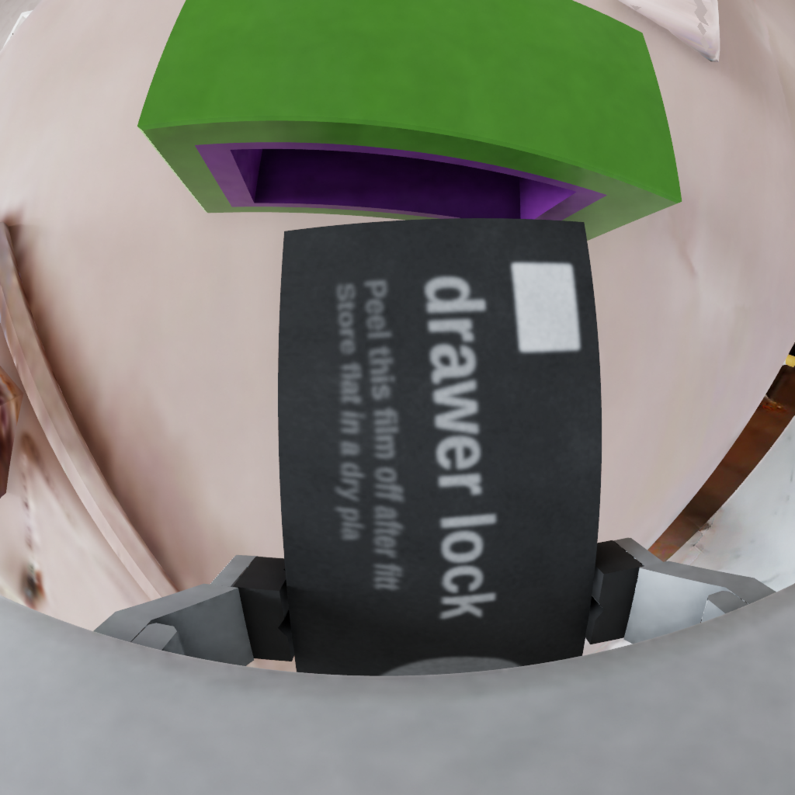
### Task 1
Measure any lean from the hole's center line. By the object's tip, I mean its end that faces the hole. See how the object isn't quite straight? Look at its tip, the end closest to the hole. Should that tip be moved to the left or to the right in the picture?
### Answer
Right

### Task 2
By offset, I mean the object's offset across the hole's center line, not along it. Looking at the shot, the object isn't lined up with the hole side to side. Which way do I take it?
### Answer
Left

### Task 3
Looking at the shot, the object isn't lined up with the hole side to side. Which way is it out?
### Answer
Right

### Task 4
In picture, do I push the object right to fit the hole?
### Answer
No

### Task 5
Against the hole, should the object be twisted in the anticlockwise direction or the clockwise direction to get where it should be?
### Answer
clockwise

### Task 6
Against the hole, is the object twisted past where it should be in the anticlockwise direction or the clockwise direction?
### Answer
anticlockwise

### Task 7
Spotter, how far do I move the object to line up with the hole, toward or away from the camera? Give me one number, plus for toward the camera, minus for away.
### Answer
+4 mm
